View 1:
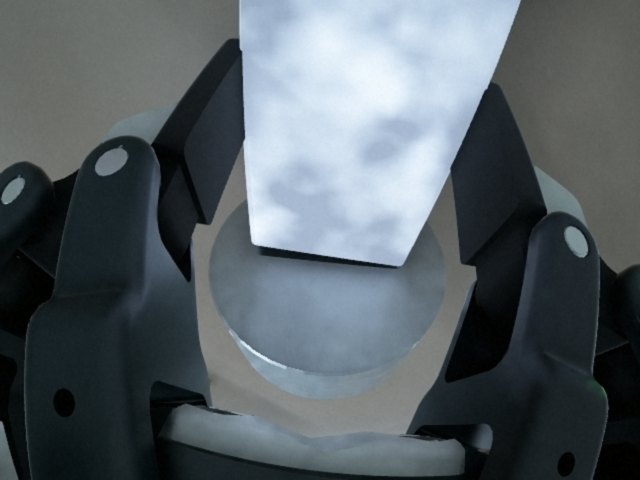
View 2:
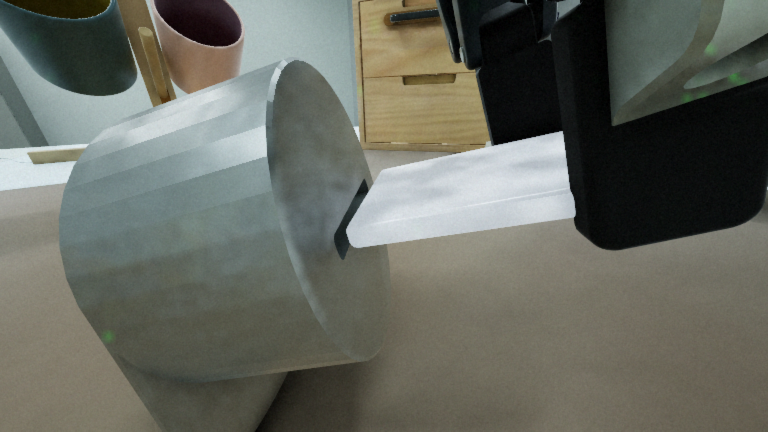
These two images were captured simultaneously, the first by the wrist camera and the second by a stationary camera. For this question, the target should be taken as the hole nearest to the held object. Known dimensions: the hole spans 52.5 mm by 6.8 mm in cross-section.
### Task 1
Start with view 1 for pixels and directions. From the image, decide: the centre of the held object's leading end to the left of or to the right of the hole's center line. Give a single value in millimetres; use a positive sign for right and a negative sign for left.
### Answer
0
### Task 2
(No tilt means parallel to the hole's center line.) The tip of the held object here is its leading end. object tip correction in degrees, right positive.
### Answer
5
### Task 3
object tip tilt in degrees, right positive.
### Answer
-5
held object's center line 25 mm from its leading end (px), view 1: (338, 198)
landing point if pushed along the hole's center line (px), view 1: (327, 258)
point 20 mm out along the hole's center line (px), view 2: (417, 193)
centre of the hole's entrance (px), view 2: (356, 208)
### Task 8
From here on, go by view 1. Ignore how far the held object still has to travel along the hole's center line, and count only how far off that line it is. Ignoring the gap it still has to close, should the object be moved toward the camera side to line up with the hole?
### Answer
No
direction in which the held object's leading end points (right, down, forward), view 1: [-0.10, 0.61, 0.79]
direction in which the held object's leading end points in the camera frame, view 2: [-0.96, 0.16, 0.23]
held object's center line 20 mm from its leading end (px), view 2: (432, 187)
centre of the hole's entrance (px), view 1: (328, 254)
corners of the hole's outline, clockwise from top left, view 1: (257, 239), (401, 253), (402, 269), (253, 254)
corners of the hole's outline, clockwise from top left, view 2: (364, 177), (369, 192), (342, 263), (332, 238)
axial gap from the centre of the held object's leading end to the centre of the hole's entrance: 5 mm
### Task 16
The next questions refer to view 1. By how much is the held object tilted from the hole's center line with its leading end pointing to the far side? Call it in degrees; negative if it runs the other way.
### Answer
-1
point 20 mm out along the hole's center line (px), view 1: (330, 217)
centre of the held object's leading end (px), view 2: (369, 199)
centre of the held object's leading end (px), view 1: (328, 251)
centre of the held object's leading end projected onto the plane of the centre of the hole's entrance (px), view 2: (354, 202)
